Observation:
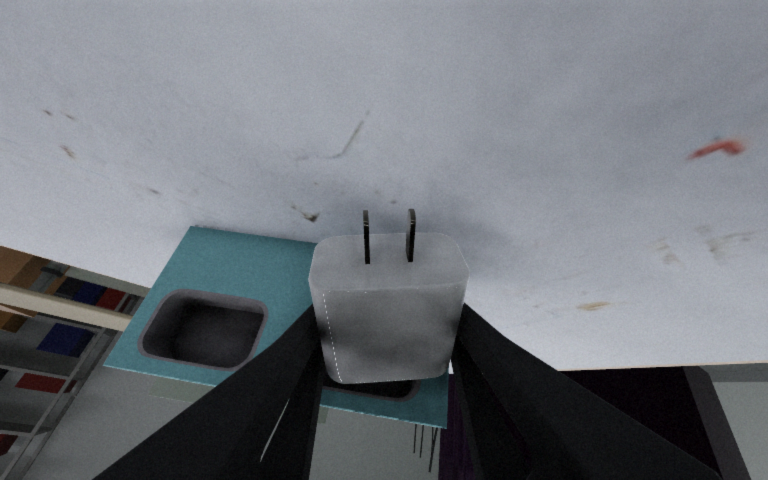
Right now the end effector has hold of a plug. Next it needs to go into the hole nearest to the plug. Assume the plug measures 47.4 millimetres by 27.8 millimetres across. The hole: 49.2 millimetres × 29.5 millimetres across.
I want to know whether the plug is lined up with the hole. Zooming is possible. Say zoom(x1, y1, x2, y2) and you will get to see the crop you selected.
zoom(220, 150, 550, 480)
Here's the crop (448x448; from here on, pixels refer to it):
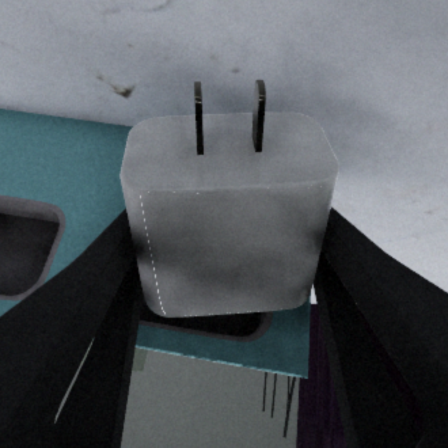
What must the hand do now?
Swing the plug's tail end 23° toward the bottom of the picture, pivoting on its leading end. Turn it 13° clockwise, as seen from its tail end. Shift the plug 11.2 mm left. Then guide it straight in.
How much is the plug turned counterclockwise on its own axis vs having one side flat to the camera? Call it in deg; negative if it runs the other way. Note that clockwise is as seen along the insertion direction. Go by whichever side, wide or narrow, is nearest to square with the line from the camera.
5
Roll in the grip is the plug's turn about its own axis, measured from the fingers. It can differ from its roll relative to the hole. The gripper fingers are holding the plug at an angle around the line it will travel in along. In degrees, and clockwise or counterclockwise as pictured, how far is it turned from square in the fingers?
3 degrees, counterclockwise
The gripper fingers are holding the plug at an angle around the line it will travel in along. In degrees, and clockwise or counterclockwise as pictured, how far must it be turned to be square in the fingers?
3 degrees, clockwise
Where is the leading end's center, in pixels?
(226, 272)
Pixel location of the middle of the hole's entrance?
(190, 275)
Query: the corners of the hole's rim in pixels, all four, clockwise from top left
(128, 218), (272, 240), (263, 342), (101, 313)
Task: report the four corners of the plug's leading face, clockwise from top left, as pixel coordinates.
(151, 239), (293, 232), (315, 311), (143, 322)
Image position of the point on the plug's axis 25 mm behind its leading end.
(227, 215)
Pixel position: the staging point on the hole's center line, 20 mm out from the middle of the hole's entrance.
(186, 260)
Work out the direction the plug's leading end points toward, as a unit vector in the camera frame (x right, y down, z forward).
[0.00, 0.82, 0.57]
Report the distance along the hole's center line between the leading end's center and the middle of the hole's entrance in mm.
Unclear when looking along the axis: about 0 to 14 mm. A side view would help.
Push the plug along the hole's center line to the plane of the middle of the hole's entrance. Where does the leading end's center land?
(226, 277)
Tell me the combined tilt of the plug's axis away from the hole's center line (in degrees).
23
